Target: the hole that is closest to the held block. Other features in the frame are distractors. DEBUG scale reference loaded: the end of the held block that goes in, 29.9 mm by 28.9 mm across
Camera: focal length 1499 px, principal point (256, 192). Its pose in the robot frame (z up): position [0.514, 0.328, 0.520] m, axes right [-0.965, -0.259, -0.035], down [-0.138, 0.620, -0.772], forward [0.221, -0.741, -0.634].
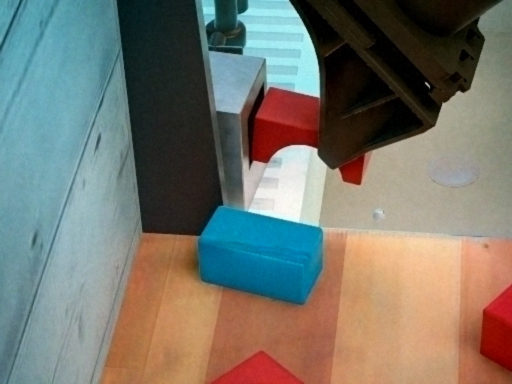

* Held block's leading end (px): (260, 122)
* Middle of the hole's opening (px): (256, 125)
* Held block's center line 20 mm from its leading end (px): (296, 131)
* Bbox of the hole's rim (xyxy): [247, 84, 265, 166]
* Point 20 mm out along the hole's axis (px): (292, 130)
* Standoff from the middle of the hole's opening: 2.0 mm
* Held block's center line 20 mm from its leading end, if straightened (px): (296, 127)
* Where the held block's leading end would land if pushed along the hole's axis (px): (256, 122)
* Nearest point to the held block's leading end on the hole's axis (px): (260, 126)
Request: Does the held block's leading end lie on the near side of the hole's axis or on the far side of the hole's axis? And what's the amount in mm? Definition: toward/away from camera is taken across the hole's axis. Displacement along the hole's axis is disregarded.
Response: Can't tell exactly from this view: somewhere between 7.0 mm to the near side and 3.0 mm to the far side. A closer look or another angle would help.
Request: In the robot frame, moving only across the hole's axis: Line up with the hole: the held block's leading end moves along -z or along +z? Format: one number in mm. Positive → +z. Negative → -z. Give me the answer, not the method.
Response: -2.0
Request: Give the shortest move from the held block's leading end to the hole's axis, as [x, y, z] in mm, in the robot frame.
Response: [0.0, 0.1, -2.0]
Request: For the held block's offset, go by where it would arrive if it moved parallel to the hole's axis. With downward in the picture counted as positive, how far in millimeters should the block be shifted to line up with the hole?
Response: +1.7 mm
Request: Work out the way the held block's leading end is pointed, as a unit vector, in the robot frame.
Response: [0.99, -0.01, 0.10]
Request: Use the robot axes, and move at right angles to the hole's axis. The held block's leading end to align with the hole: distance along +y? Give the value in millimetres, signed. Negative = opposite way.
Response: 0.1
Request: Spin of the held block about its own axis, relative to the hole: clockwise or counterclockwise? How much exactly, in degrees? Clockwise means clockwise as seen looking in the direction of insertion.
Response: 1 degree clockwise
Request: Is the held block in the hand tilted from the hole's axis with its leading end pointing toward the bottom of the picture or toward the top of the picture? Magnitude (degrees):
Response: 5 degrees up
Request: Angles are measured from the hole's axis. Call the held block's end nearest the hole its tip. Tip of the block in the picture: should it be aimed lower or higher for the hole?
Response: lower
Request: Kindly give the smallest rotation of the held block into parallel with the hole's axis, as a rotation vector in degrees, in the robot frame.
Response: [0, 6, 1]
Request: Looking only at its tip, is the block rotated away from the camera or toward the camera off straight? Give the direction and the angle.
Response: Toward the camera, 3°
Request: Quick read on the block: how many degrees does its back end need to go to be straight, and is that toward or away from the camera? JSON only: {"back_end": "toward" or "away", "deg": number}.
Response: {"back_end": "toward", "deg": 3}
